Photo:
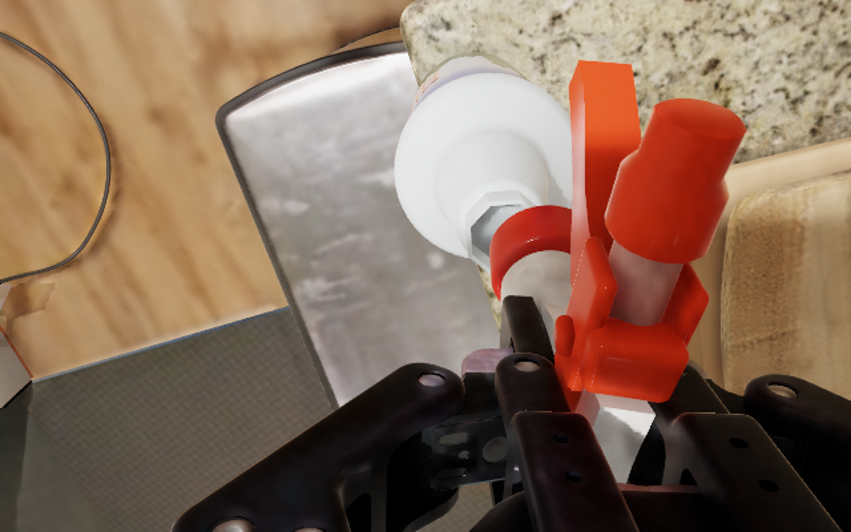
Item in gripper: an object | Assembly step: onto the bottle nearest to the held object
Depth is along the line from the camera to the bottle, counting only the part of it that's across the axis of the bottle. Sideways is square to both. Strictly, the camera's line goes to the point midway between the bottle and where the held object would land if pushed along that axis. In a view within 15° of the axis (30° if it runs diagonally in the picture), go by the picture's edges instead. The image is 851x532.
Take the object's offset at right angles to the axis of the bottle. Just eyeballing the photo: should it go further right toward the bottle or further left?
It should go further left.
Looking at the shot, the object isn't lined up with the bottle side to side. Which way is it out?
Right
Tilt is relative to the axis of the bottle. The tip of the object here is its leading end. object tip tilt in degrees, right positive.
6
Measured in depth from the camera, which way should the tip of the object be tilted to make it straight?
Away from the camera
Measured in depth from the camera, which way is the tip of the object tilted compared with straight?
Toward the camera
